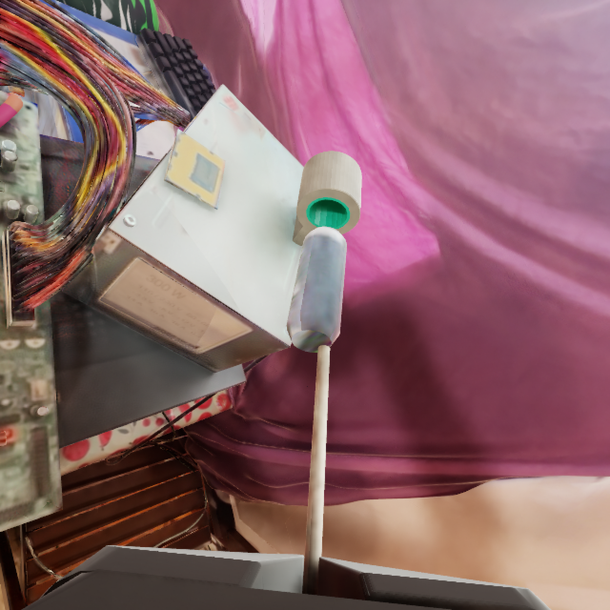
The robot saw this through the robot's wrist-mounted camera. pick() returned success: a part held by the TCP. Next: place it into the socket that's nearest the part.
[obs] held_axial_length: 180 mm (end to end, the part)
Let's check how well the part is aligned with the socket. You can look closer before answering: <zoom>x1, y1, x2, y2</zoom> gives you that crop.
<zoom>90, 40, 420, 370</zoom>
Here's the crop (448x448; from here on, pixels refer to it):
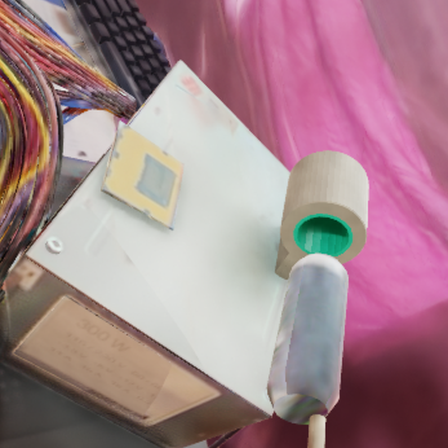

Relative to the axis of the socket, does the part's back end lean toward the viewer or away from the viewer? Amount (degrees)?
8 degrees toward

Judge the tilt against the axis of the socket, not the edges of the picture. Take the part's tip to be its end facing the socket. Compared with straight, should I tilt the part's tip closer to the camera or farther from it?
Closer to the camera.

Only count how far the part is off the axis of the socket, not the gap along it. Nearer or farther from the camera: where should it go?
farther

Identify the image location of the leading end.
[320, 270]

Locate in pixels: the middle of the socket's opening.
[323, 236]

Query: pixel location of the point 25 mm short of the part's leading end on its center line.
[314, 318]

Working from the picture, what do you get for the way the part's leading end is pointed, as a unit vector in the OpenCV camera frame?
[0.11, -0.77, 0.63]

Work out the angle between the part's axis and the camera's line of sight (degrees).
40

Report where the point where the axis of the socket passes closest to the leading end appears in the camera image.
[317, 296]
